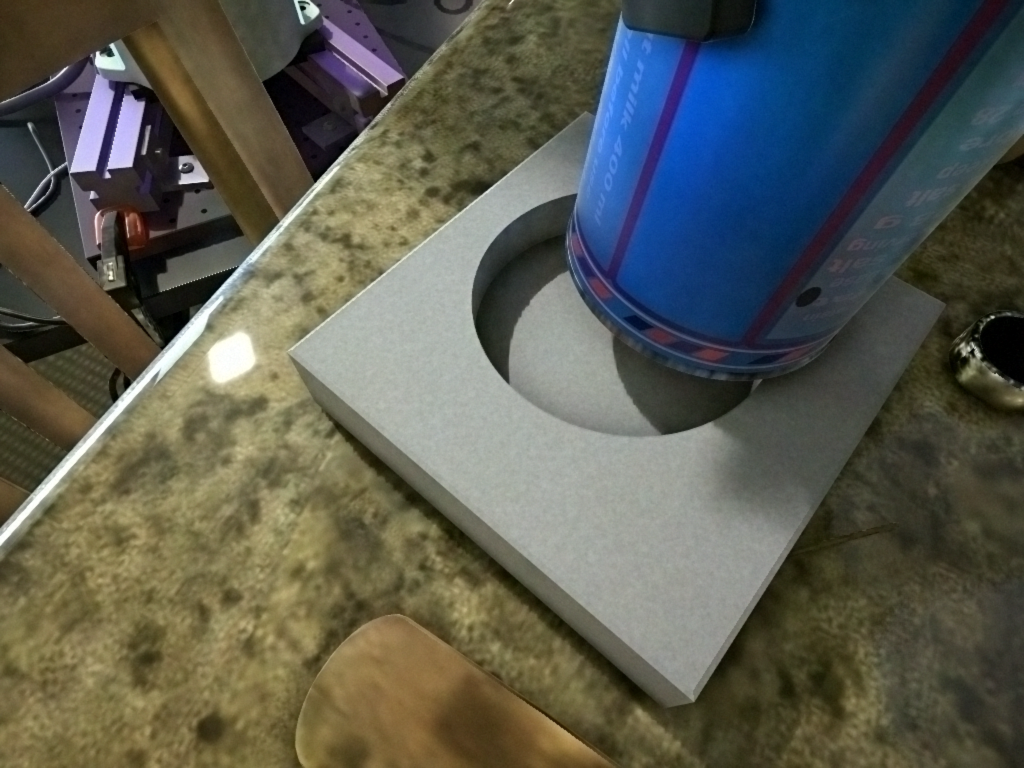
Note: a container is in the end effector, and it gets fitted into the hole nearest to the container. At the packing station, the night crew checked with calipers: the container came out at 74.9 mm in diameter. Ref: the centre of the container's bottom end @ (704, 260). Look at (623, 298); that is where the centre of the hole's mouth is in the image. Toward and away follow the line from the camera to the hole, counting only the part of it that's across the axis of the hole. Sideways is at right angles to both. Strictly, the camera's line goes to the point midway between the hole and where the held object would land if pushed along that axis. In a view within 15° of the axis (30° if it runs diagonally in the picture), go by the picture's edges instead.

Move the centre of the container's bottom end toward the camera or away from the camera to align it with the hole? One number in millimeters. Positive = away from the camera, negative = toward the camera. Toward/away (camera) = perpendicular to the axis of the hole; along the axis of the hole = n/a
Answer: -17.2

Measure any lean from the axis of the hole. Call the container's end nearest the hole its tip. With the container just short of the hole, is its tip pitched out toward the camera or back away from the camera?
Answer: Out toward the camera

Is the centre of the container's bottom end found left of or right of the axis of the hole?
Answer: right

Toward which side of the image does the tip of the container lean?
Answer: Left

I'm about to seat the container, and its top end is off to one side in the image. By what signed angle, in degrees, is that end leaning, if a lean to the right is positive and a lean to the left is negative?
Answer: 4°
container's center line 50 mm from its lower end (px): (796, 87)
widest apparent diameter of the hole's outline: 310 px
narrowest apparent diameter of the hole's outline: 242 px
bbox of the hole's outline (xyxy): [472, 190, 778, 435]
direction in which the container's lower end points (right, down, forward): [-0.09, 0.51, 0.85]
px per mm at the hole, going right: 3.8
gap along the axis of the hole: 3.5 mm
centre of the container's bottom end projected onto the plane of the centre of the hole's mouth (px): (701, 269)
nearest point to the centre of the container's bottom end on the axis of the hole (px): (625, 289)
